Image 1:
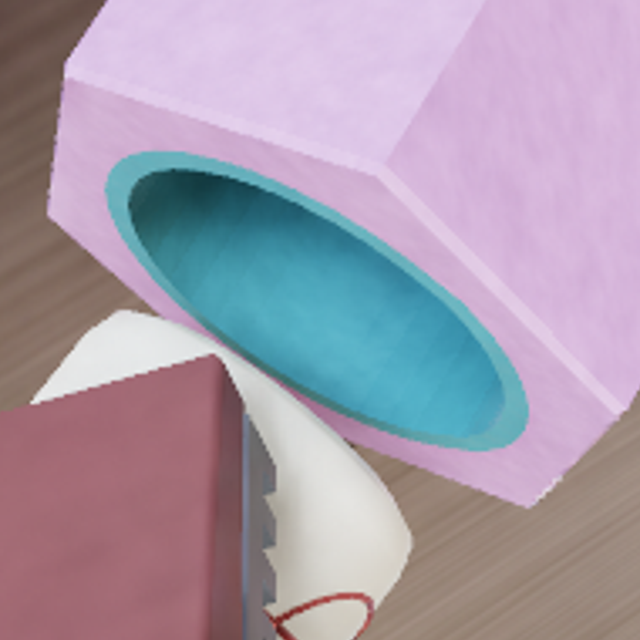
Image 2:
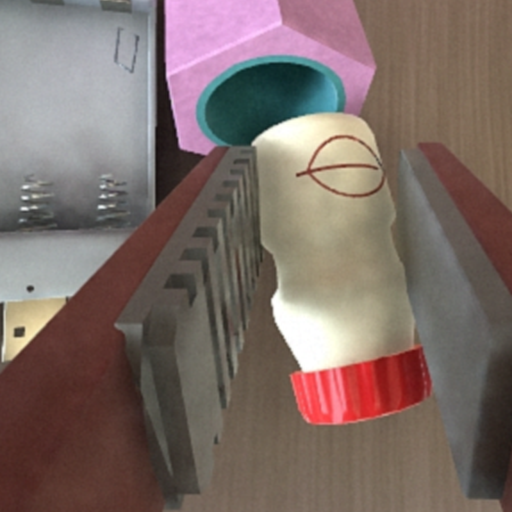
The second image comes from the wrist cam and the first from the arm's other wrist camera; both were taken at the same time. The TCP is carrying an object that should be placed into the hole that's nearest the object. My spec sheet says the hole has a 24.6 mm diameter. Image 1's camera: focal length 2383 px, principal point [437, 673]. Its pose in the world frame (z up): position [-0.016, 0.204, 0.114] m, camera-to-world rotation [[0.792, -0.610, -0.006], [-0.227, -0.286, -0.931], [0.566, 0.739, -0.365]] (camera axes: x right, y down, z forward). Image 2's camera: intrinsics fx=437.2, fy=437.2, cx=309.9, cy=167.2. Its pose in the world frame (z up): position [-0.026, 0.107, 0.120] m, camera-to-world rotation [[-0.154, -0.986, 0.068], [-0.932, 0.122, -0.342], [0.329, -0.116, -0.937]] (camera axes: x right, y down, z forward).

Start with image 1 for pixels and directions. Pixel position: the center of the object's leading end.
[272, 420]
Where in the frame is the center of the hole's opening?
[315, 309]
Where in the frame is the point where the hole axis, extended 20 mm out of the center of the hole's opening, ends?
[135, 600]
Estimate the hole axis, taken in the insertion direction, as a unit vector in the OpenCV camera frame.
[0.48, -0.84, 0.26]
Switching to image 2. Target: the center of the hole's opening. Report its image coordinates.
[272, 112]
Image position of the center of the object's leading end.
[308, 139]
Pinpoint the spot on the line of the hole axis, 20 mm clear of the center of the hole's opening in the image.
[289, 209]
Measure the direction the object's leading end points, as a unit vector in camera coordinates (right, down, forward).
[-0.20, -0.91, 0.36]
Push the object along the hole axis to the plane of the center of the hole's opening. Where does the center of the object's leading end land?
[303, 118]
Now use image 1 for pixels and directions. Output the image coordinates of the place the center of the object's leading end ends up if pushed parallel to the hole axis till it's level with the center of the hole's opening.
[313, 354]
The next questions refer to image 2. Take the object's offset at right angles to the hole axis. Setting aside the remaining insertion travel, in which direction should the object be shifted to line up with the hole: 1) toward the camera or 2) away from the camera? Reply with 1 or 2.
1
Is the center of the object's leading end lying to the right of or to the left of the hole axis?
right
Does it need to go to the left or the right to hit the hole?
left
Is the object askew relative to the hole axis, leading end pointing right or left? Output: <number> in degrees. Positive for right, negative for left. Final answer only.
-1
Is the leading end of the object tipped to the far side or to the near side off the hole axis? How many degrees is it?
10 degrees to the near side
